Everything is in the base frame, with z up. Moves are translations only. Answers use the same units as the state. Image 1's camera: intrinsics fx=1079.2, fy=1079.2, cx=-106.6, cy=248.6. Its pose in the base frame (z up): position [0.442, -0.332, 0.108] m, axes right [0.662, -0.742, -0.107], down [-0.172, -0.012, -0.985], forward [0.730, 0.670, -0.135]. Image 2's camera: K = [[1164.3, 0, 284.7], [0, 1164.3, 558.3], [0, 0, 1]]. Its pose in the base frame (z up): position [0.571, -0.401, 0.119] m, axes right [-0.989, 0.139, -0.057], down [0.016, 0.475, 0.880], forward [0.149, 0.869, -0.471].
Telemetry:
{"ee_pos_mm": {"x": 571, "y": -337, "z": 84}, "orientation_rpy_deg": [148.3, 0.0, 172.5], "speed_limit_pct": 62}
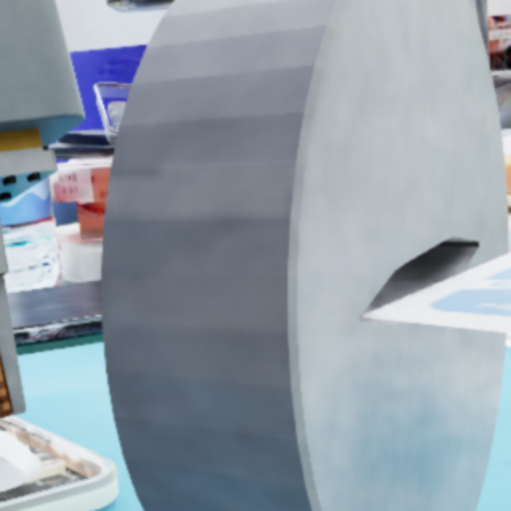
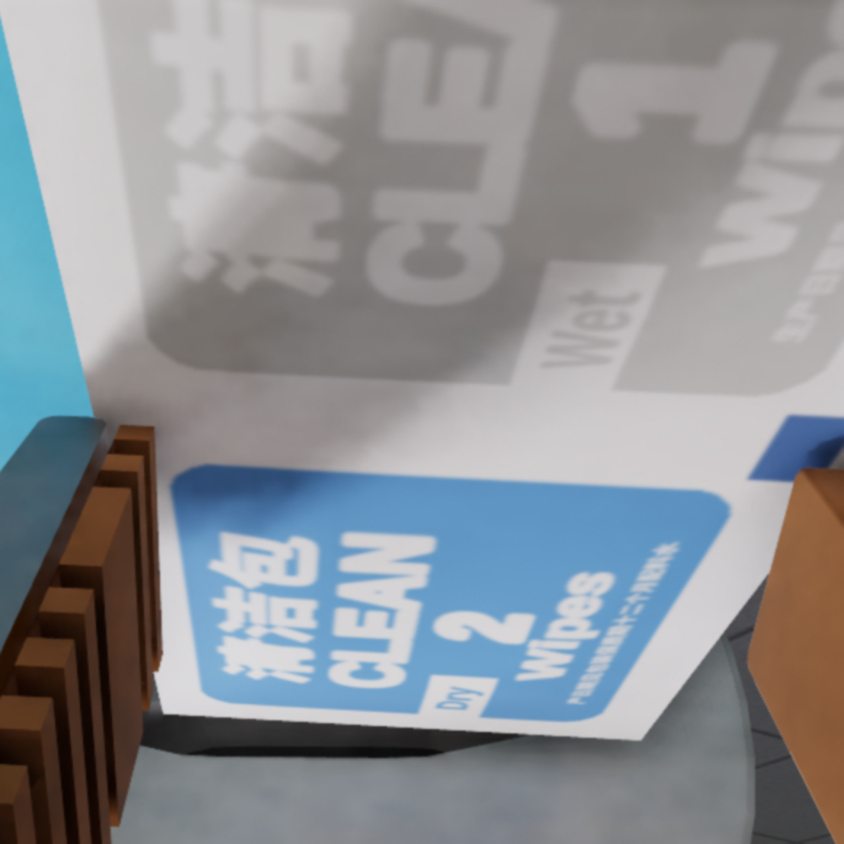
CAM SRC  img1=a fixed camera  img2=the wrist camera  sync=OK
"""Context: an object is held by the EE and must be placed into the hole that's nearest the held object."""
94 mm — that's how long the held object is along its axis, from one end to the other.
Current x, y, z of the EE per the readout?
{"x": 571, "y": -337, "z": 84}

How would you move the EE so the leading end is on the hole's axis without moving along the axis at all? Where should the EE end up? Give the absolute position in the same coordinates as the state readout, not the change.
{"x": 581, "y": -337, "z": 82}

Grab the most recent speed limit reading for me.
62%
